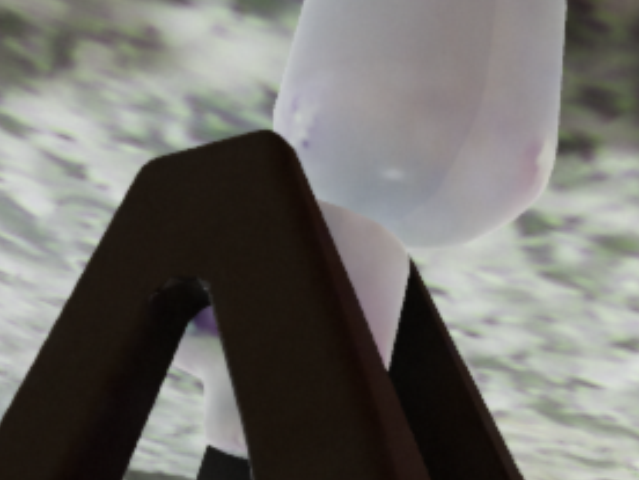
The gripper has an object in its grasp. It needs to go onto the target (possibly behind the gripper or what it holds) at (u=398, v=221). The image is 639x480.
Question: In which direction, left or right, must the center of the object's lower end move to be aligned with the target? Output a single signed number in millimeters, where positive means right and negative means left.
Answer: +10.0
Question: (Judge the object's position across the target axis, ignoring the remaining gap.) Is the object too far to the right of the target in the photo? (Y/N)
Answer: N
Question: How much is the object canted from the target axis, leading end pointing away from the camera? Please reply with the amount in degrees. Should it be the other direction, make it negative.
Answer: -5
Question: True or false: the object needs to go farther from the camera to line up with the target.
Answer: True
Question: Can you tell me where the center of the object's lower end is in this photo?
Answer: (291, 233)
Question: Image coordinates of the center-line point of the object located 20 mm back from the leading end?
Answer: (248, 441)
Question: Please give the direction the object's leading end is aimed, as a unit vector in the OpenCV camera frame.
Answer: [0.20, -0.89, 0.41]
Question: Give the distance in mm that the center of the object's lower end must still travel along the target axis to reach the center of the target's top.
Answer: 7.9 mm
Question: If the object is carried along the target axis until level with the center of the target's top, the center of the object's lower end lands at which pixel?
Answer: (307, 160)
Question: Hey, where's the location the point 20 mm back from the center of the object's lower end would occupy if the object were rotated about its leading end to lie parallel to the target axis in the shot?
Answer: (249, 436)
